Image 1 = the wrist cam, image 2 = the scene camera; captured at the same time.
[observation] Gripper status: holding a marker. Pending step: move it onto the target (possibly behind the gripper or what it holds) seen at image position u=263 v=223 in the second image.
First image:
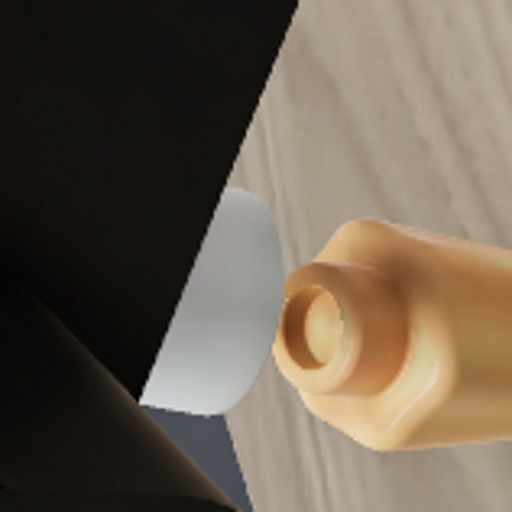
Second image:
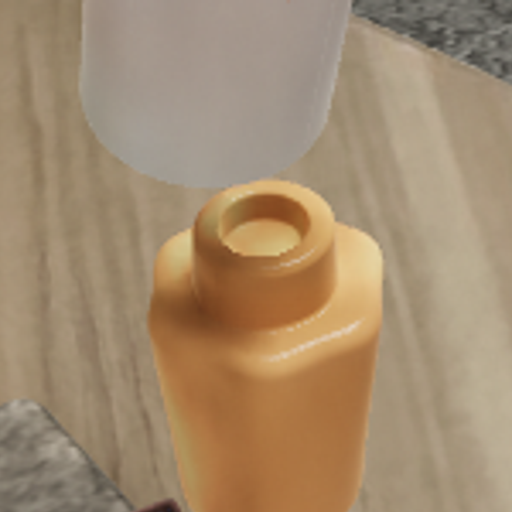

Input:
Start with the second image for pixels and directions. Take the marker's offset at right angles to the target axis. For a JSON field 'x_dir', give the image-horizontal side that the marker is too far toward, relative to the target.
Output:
left

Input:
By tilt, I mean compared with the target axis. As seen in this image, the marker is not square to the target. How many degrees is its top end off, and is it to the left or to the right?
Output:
7.7 degrees, to the right

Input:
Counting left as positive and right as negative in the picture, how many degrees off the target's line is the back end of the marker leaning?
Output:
-7.7°

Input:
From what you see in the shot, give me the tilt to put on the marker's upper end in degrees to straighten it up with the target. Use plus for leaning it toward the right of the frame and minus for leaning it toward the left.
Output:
-7.7°

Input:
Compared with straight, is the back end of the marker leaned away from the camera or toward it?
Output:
Toward the camera

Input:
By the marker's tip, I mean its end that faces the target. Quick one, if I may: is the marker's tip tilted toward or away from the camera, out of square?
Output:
Away
